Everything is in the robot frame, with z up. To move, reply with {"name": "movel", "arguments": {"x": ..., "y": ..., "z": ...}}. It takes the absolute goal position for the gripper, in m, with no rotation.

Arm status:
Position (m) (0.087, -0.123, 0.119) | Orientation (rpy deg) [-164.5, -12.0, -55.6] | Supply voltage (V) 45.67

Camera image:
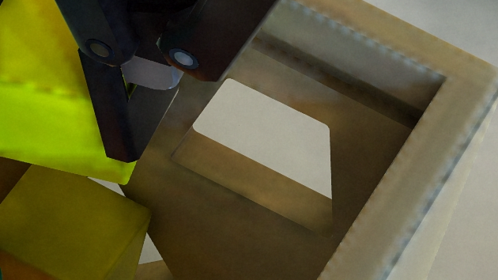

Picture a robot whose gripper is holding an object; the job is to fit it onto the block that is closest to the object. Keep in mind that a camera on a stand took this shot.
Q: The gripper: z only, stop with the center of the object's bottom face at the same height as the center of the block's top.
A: {"name": "movel", "arguments": {"x": 0.087, "y": -0.123, "z": 0.079}}
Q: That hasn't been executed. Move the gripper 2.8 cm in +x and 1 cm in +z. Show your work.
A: Now at (0.087, -0.123, 0.119)
Move by (0.028, 0.000, 0.010)
x: 0.087 + 0.028 = 0.115
y: -0.123 + 0.000 = -0.123
z: 0.119 + 0.010 = 0.129
Answer: {"name": "movel", "arguments": {"x": 0.115, "y": -0.123, "z": 0.129}}
